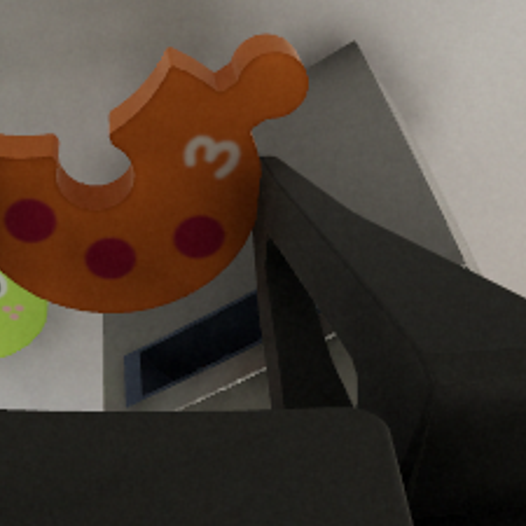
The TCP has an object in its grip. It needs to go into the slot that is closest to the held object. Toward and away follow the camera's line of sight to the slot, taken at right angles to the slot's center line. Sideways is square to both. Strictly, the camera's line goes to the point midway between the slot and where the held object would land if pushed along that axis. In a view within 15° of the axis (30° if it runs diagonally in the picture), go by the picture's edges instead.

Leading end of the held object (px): (192, 278)
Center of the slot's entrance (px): (238, 325)
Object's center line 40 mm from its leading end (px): (56, 115)
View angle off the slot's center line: 48 degrees
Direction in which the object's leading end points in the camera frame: [0.58, 0.72, 0.38]
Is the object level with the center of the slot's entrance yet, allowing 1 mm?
No
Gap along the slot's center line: 16.1 mm
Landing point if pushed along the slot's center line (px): (238, 326)
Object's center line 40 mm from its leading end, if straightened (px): (52, 129)
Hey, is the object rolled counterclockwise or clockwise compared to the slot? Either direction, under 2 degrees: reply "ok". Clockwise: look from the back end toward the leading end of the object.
Counterclockwise
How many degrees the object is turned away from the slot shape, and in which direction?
4° counterclockwise
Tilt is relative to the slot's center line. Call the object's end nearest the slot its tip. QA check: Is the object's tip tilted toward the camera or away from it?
The tip is tilted 5° toward the camera.
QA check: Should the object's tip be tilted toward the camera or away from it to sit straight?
The tip should be tilted 5° away from the camera.
